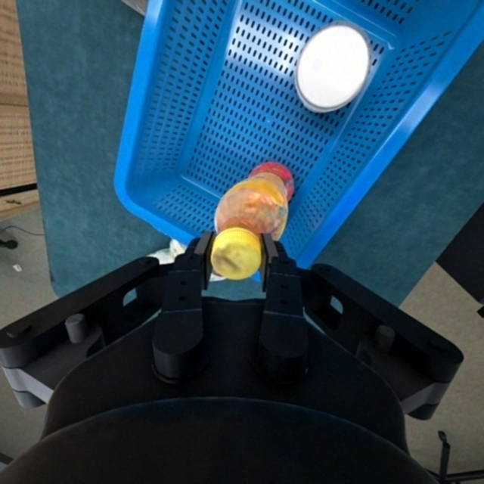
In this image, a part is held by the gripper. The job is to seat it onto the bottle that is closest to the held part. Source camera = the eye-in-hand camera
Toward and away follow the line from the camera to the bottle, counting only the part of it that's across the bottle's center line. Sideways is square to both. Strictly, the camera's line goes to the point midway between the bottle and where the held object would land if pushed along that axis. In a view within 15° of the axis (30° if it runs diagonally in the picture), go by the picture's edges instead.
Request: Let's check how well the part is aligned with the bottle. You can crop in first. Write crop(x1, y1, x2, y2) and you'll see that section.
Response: crop(190, 180, 290, 280)
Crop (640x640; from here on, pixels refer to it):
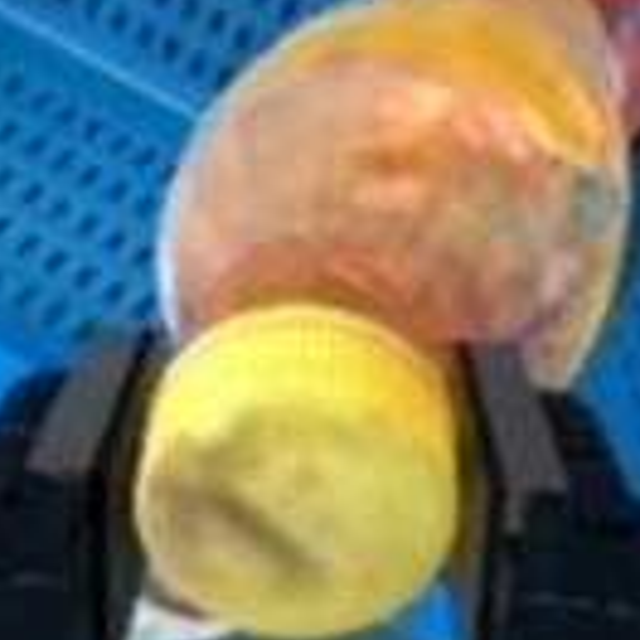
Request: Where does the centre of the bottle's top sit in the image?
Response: (297, 399)
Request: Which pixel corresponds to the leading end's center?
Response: (301, 439)
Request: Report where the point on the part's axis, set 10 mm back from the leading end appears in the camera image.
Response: (299, 497)
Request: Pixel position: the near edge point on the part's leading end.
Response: (368, 318)
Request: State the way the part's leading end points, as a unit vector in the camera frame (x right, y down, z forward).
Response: [0.00, -0.52, 0.85]
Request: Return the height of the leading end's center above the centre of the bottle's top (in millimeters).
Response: 21.5 mm
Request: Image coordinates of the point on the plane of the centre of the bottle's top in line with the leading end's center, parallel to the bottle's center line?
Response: (345, 355)
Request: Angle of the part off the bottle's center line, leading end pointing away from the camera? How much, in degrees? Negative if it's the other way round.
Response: -1
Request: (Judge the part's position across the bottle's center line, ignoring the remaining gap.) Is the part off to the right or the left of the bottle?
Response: It's off to the right.
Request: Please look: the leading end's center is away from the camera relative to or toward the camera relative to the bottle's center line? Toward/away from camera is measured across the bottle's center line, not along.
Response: toward
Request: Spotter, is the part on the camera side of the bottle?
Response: Yes
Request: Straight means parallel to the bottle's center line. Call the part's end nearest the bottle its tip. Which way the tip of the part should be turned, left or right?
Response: It should be turned to the right.
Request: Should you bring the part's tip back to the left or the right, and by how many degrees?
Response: The right, 14°
